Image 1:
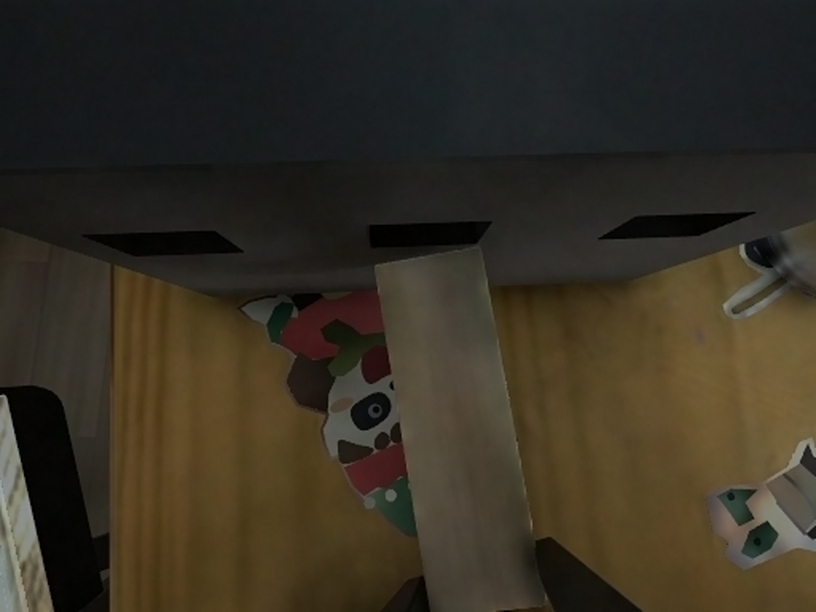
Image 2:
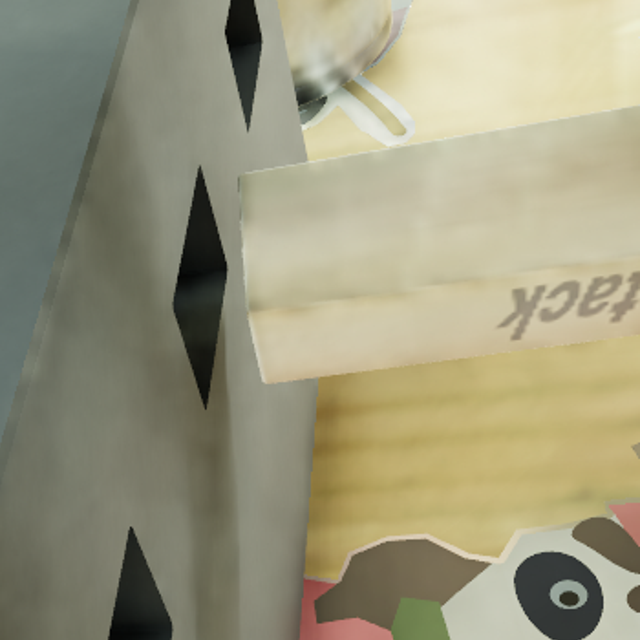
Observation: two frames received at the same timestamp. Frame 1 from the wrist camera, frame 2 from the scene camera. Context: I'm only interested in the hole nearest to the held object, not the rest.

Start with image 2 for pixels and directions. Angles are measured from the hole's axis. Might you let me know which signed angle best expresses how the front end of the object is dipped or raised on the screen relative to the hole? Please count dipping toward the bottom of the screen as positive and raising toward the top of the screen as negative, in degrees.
+2.7°

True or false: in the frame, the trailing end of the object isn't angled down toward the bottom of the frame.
True

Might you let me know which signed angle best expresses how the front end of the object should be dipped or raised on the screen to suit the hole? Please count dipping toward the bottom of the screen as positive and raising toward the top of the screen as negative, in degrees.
-2.7°

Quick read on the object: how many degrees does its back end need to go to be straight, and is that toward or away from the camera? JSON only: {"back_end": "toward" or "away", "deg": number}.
{"back_end": "toward", "deg": 6.8}

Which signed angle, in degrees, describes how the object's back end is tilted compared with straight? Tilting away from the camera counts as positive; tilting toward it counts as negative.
+6.8°

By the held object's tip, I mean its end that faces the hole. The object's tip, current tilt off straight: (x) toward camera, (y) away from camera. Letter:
x
